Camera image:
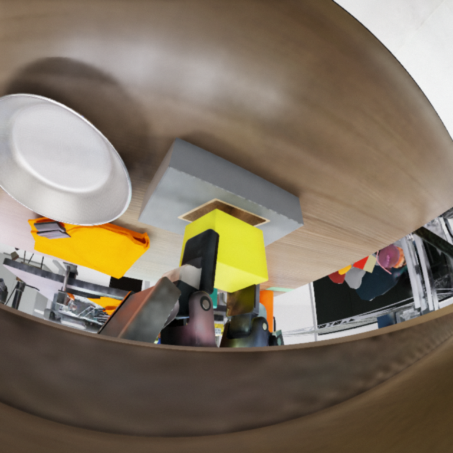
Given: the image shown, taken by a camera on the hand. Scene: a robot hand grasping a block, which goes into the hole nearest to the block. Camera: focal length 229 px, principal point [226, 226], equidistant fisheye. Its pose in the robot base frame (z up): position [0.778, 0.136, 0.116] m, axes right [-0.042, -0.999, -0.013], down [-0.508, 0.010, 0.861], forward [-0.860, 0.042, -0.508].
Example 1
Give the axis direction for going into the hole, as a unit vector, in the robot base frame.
[0.00, 0.00, -1.00]

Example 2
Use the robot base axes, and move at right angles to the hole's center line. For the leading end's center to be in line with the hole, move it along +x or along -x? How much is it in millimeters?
2.4 mm -x

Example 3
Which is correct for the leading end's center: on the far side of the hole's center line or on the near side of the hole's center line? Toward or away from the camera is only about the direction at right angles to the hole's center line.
near side

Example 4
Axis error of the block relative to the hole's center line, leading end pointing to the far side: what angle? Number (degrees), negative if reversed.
+12.2

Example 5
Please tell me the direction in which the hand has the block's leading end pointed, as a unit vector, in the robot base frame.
[-0.21, 0.01, -0.98]

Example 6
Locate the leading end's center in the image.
[224, 228]

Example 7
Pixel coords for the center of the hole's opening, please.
[224, 219]

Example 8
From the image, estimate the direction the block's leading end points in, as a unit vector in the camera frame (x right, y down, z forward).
[0.01, -0.73, 0.68]

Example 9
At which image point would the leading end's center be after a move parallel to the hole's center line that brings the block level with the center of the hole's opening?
[224, 217]
